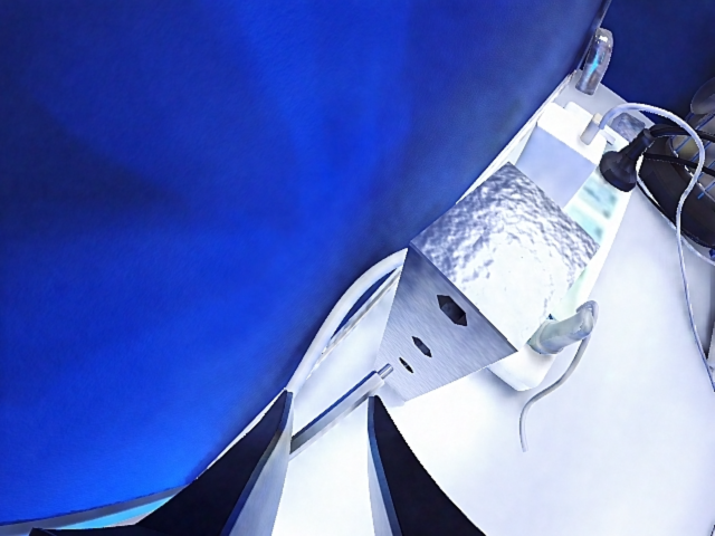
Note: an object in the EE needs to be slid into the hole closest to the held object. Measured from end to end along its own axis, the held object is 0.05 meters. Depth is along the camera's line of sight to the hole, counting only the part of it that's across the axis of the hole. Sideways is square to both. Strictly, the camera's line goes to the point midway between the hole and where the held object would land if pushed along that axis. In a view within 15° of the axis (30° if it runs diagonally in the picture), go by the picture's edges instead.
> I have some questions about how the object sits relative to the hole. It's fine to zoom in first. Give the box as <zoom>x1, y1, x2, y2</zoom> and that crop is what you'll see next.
<zoom>300, 300, 480, 480</zoom>
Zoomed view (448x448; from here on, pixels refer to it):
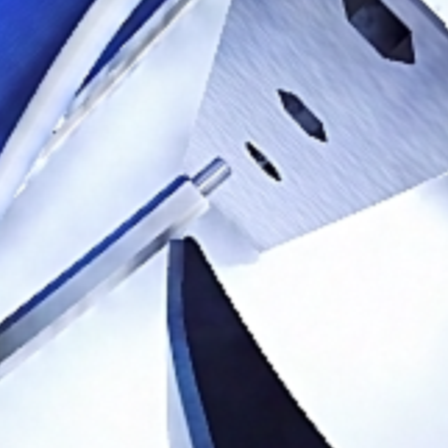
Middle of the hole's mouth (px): (302, 116)
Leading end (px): (225, 164)
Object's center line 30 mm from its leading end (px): (38, 320)
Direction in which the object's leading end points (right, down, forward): [0.76, -0.59, 0.29]
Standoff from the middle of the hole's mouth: 11.0 mm
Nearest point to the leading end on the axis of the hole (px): (237, 174)
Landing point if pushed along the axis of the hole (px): (289, 107)

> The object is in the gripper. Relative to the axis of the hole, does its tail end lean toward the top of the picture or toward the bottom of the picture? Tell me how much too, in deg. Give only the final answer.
0°

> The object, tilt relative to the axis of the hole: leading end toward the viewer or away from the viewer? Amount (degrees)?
Away, 1°

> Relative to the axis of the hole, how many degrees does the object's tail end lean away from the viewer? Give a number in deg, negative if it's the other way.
-1

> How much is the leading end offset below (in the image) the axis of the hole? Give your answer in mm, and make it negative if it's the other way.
-1.9

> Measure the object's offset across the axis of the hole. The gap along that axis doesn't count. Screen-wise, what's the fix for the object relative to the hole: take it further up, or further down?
Take it further down on the screen.

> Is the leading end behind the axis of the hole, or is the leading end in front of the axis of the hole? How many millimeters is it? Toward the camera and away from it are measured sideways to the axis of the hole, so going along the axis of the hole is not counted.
Behind, 2.0 mm

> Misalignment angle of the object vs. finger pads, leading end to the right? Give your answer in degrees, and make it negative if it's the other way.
50
